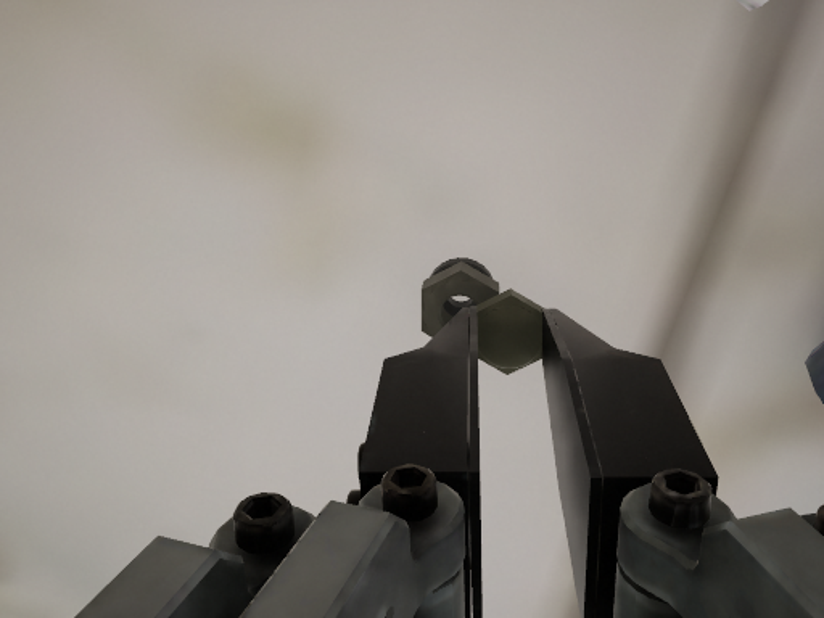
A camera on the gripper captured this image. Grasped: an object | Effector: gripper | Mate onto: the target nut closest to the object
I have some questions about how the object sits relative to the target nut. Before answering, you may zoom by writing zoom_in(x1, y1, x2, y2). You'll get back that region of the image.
zoom_in(320, 230, 590, 500)
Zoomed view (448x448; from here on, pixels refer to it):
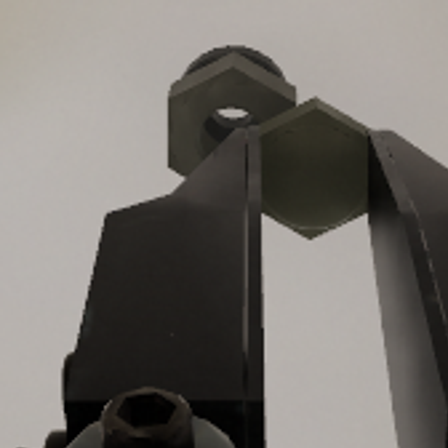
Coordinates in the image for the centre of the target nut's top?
[231, 138]
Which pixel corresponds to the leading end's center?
[311, 160]
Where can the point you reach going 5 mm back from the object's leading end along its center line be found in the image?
[313, 179]
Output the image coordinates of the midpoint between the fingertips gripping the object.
[311, 148]
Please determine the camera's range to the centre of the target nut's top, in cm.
14.1 cm
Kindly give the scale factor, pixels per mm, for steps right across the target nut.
9.2
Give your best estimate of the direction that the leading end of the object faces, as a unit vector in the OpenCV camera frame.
[0.07, -0.36, 0.93]
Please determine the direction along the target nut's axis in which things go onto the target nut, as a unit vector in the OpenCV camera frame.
[0.09, -0.38, 0.92]
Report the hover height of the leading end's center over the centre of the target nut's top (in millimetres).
2.4 mm
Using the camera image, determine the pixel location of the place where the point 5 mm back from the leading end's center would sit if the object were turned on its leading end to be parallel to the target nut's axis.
[312, 180]
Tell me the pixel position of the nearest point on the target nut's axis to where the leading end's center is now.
[230, 147]
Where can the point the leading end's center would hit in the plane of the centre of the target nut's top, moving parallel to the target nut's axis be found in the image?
[311, 151]
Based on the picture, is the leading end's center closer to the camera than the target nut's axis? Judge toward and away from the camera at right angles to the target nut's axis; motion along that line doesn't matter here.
No
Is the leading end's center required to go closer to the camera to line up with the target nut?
Yes
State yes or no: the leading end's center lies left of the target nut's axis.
No
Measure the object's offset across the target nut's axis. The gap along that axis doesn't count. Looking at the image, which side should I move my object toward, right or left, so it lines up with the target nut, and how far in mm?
Left, 8.6 mm
